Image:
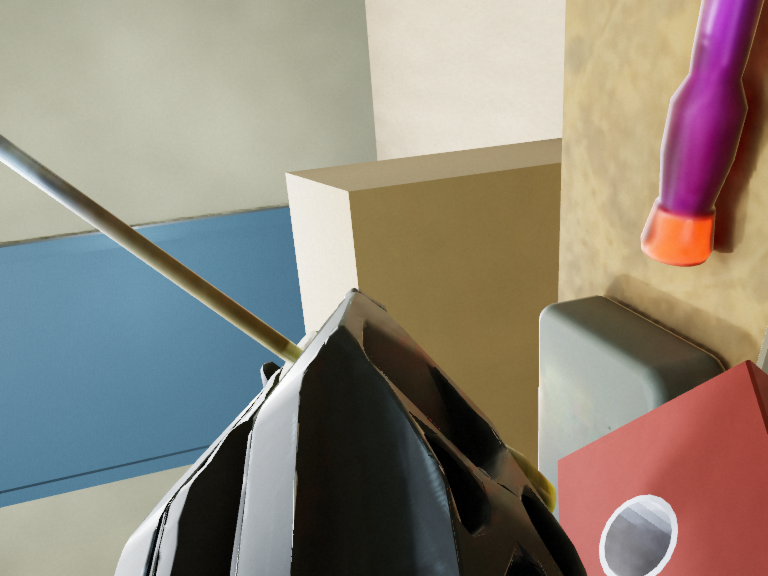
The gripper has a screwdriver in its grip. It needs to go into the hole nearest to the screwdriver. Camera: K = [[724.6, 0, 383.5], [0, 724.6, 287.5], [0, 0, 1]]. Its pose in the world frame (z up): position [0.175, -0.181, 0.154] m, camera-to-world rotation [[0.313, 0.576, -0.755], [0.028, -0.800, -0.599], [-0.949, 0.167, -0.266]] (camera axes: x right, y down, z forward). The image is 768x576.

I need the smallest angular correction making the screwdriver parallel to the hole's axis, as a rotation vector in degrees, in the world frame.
[-1, 0, 0]
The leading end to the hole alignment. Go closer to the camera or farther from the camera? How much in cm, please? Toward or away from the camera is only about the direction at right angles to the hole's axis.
closer, 0.15 cm
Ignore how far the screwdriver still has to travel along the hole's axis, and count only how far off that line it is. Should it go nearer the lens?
Yes
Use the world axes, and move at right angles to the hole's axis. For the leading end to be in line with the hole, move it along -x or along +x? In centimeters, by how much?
-x, 0.04 cm
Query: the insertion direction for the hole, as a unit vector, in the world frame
[0.34, -0.61, -0.72]
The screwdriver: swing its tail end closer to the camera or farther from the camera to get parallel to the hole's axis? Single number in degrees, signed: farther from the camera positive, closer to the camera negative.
0
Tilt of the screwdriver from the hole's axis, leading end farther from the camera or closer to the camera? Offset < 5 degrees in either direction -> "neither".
neither
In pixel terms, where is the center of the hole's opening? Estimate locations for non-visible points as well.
(636, 538)
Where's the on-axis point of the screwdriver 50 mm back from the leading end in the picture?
(230, 315)
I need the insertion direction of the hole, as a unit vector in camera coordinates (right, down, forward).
[0.77, 0.56, 0.30]
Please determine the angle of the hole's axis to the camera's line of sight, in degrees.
47 degrees
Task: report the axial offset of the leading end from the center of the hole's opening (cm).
1.64 cm
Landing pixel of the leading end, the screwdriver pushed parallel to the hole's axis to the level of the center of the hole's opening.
(615, 559)
